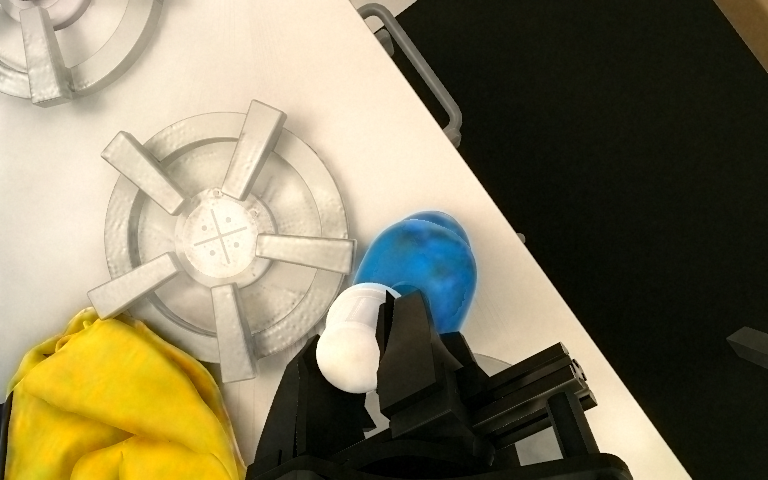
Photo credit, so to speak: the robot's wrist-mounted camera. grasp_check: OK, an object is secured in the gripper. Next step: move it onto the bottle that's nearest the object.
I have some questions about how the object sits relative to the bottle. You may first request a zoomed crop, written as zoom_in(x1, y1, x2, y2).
zoom_in(300, 250, 460, 410)
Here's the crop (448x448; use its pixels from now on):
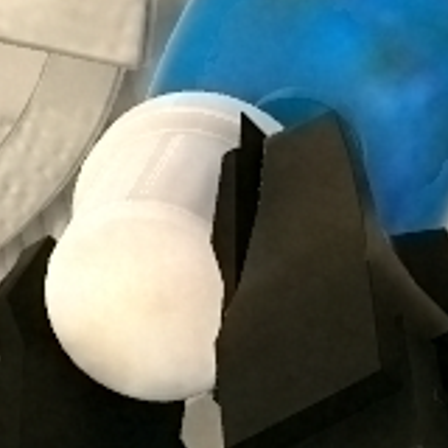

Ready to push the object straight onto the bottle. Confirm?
Not yet. Swing the object's tail end 6 deg right and 13 deg up in the image, pivoting on its leading end. Shift the object 9 mm right and 3 mm up in the image. Then slide it straight on.
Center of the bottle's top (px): (294, 167)
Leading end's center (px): (203, 205)
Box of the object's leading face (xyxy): [86, 90, 324, 315]
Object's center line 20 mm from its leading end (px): (157, 289)
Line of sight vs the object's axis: 26 deg

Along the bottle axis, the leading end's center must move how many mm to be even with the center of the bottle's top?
Can't tell exactly when looking along the axis: about 2 to 20 mm. A side view would help.
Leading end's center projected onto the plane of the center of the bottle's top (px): (213, 190)
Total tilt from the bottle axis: 14 deg
